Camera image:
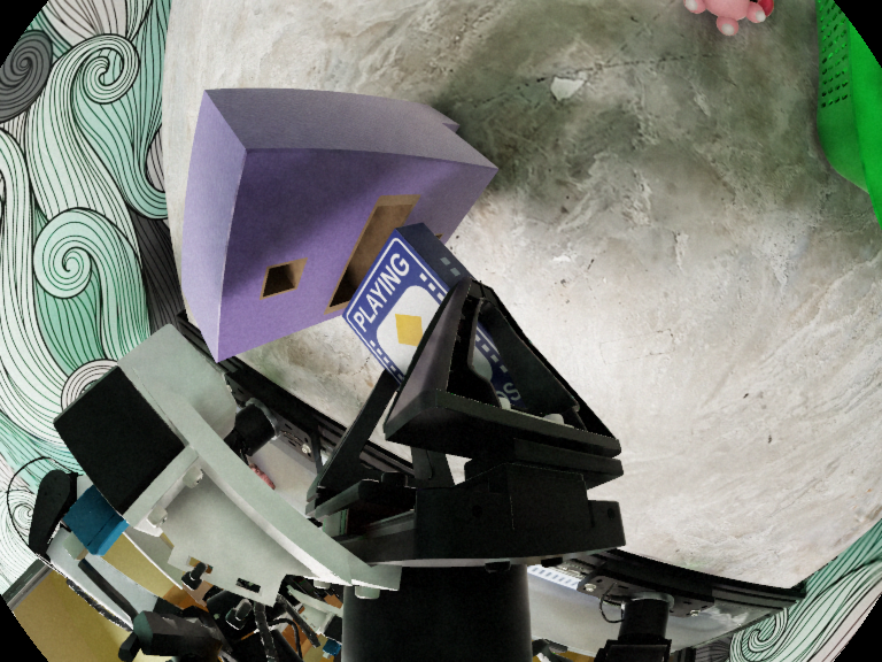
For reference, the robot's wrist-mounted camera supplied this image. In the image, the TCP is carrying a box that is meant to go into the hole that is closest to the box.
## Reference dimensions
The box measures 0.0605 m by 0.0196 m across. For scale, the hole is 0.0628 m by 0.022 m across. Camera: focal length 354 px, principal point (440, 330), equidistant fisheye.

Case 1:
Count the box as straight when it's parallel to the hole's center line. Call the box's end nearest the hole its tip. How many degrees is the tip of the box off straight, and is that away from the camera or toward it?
5°, toward the camera
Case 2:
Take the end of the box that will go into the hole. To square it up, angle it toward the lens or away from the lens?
Away from the lens
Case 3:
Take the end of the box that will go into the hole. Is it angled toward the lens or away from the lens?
Toward the lens
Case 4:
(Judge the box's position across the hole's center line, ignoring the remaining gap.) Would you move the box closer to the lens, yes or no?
Yes
